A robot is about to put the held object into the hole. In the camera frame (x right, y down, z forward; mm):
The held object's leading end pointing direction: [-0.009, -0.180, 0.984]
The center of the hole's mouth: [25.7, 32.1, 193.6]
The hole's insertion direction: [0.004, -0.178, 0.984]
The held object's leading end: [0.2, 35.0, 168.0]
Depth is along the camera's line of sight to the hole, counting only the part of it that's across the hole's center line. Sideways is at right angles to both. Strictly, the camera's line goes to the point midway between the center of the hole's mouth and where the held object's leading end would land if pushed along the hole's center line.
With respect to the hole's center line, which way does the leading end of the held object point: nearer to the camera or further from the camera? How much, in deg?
0.2 degrees nearer

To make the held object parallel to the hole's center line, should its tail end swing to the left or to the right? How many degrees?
0.7 degrees left

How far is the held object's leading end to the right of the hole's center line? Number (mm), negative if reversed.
-25

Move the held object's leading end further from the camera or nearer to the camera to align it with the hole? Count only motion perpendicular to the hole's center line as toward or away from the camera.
further
